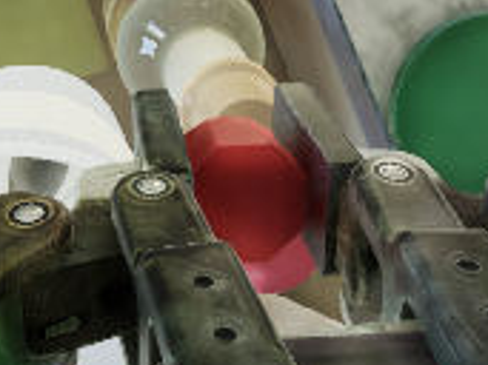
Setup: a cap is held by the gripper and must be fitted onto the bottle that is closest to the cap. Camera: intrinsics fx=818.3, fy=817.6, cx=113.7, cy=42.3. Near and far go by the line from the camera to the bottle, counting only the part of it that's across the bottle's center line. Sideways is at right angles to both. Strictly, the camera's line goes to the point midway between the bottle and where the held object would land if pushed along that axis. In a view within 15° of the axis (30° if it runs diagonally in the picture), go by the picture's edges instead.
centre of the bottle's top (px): (248, 135)
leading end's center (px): (227, 173)
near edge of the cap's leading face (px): (196, 124)
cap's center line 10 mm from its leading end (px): (238, 194)
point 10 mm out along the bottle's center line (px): (258, 150)
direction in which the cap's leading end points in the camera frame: [-0.06, -0.23, 0.97]
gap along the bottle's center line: 28.6 mm
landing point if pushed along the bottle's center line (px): (202, 127)
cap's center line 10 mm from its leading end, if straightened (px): (238, 194)
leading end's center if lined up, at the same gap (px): (281, 182)
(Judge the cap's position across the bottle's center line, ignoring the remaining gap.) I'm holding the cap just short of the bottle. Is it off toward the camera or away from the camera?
It's off toward the camera.
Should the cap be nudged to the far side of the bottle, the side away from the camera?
Yes
